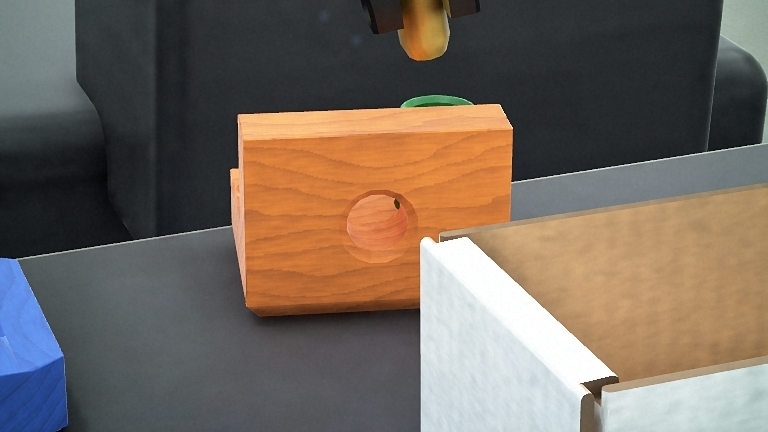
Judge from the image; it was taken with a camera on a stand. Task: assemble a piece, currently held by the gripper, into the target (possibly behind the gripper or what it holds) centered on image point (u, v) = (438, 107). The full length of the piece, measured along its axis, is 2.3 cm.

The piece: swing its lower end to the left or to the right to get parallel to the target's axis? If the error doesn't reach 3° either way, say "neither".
left
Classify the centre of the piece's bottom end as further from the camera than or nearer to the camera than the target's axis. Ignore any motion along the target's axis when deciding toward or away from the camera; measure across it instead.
further
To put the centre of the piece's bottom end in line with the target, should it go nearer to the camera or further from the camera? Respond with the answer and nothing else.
nearer
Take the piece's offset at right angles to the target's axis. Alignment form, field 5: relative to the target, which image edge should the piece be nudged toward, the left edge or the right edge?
Right edge
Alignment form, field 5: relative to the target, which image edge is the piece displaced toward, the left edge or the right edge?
Left edge
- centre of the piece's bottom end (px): (428, 54)
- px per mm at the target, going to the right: 4.3
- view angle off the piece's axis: 70.8°
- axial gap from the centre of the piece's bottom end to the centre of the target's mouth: 11.9 mm
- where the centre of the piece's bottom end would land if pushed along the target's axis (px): (427, 102)
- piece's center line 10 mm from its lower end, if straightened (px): (428, 13)
